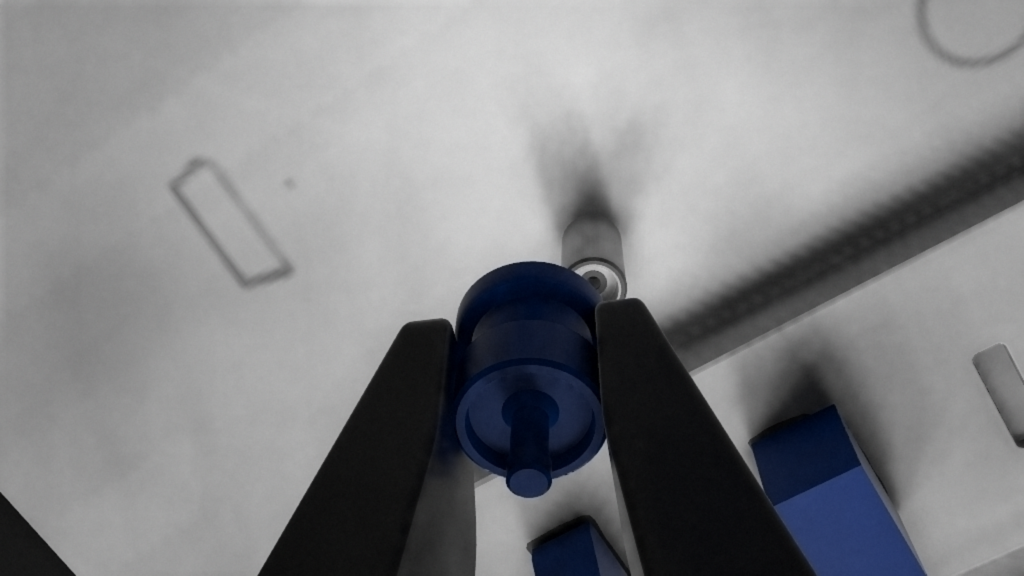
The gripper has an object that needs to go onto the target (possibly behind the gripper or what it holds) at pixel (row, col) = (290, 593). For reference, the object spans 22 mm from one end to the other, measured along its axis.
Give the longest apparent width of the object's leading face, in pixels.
152

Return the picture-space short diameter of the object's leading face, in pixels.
125

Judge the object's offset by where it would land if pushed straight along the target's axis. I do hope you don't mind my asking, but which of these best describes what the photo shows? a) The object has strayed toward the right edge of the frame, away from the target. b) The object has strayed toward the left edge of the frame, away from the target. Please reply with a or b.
b

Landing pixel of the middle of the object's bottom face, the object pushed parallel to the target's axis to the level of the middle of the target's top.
x=541, y=213

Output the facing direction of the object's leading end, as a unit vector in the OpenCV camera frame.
[0.03, -0.54, 0.84]

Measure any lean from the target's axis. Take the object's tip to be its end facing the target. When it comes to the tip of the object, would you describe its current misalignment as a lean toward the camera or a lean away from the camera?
Toward

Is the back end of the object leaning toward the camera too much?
No

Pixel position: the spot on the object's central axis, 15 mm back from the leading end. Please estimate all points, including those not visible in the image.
x=530, y=424

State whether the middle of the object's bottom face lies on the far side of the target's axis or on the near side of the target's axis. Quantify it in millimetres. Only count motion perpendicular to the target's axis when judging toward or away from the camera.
10.0 mm to the near side

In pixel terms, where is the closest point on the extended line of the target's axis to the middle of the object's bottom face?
x=598, y=417

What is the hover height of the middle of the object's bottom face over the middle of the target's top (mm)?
32.4

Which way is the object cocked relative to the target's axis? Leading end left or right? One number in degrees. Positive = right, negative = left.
-1

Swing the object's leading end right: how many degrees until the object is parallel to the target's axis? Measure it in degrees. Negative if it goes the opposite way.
1

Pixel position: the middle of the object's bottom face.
x=532, y=323
